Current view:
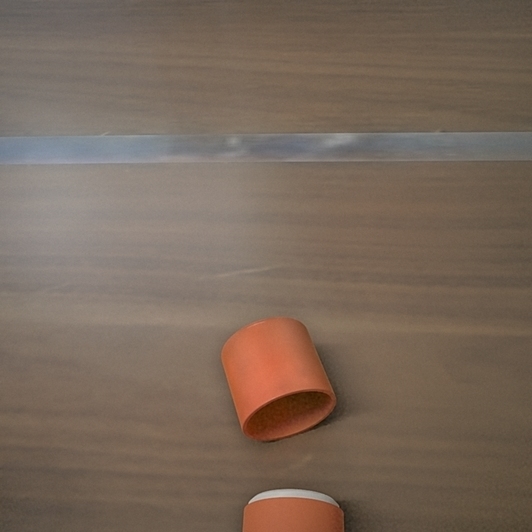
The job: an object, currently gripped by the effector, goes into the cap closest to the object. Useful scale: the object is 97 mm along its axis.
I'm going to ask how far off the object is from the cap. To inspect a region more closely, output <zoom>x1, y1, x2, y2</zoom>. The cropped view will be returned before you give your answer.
<zoom>170, 302, 400, 532</zoom>
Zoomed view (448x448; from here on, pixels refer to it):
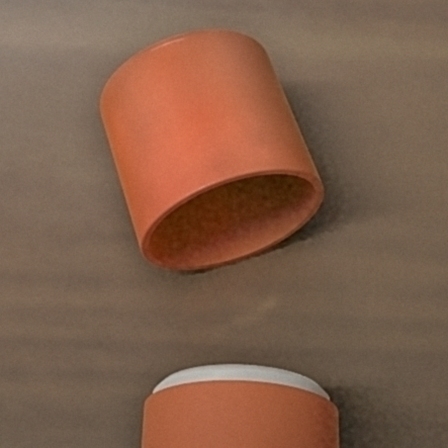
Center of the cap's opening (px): (233, 222)
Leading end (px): (241, 390)
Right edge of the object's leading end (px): (329, 390)
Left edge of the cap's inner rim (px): (149, 252)
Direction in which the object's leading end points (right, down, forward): [0.05, -0.79, 0.61]
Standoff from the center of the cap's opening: 22.6 mm
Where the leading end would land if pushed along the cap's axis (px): (189, 234)
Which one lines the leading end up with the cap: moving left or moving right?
Right
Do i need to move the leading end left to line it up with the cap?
No
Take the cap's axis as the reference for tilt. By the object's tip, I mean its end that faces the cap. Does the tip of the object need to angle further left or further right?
Further left
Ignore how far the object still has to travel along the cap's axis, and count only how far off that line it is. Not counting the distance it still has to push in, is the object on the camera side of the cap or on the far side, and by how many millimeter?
On the camera side, 1.1 mm.
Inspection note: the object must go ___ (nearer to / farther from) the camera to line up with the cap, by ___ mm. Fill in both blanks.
Farther from, 1.1 mm
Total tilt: 20°
